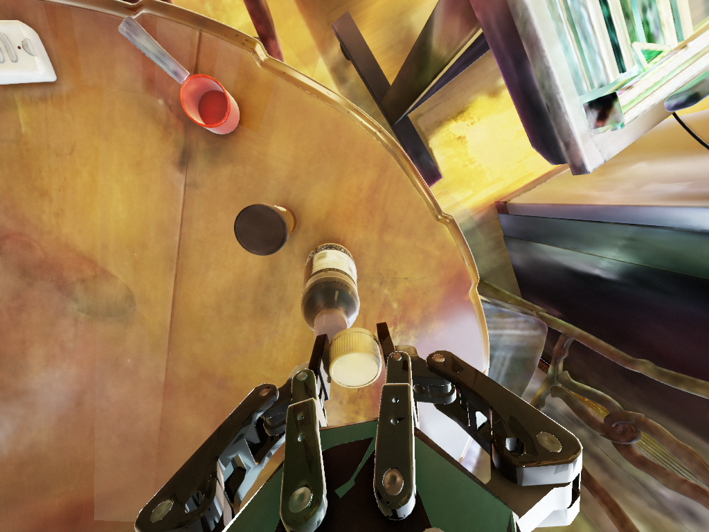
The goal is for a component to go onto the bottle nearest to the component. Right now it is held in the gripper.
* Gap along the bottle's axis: 10.1 mm
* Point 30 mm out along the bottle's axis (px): x=333, y=368
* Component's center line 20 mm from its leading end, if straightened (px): x=357, y=366
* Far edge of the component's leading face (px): x=355, y=364
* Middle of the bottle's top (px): x=332, y=339
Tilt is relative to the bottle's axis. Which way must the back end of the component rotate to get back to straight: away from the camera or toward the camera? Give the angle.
Toward the camera, 10°
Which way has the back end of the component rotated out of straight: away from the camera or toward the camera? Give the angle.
Away from the camera, 10°
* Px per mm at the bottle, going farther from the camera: 1.2
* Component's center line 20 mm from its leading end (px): x=355, y=371
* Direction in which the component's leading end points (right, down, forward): [-0.06, -0.44, 0.90]
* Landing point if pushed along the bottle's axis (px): x=352, y=338
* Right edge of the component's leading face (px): x=378, y=344
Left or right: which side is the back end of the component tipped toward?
Left
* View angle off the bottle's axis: 33°
